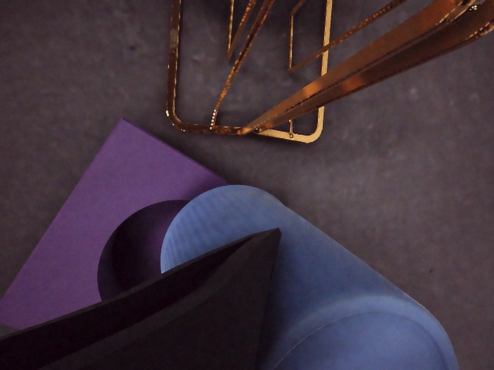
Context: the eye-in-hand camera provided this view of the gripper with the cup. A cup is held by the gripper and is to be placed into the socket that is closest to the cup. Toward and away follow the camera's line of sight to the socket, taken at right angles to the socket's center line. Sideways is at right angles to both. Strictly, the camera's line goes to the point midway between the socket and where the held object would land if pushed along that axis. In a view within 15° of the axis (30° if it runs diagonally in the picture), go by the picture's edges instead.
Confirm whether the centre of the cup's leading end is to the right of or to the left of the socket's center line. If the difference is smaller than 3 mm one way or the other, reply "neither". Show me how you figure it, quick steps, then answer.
Leading end at (234,255), socket at (177,270)
Gap along the axis ≈ 11.6 mm
Pushed straight in, it lands at (230,249)
Its miss has a component of 57.2 px to the right
Scale that way ≈ 1.67 px/mm
Offset = 57.2 / 1.67 = 34.3 mm
Final answer: right
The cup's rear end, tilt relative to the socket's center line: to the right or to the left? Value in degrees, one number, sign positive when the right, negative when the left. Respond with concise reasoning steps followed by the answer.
Leading end at (234,255)
50 mm back along its center line: (261,294)
If it were straight, that would be at (265,292)
The difference has a component of 4.3 px to the left
At about 2.43 px/mm, that's 4.3 / 2.43 = 1.8 mm
Its rear end leans asin(1.8 / 50) = 2° that way, so its leading end points to the right
Final answer: -2
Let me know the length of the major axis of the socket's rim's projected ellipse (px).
152 px
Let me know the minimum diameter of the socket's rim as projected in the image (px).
135 px
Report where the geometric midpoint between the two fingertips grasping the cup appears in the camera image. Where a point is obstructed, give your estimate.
(309,323)
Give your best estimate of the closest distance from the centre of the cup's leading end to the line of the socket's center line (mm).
34.4 mm
